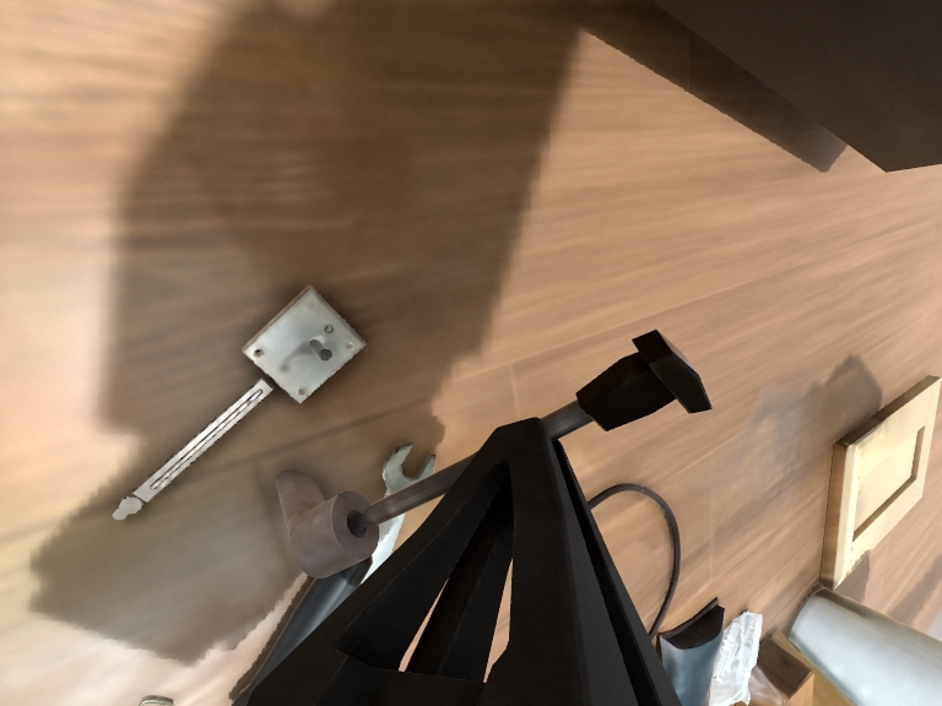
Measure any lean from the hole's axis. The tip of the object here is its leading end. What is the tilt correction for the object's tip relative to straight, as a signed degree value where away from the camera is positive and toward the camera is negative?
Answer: -3.8°
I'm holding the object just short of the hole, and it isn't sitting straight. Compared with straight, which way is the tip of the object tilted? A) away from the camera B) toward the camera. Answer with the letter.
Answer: A
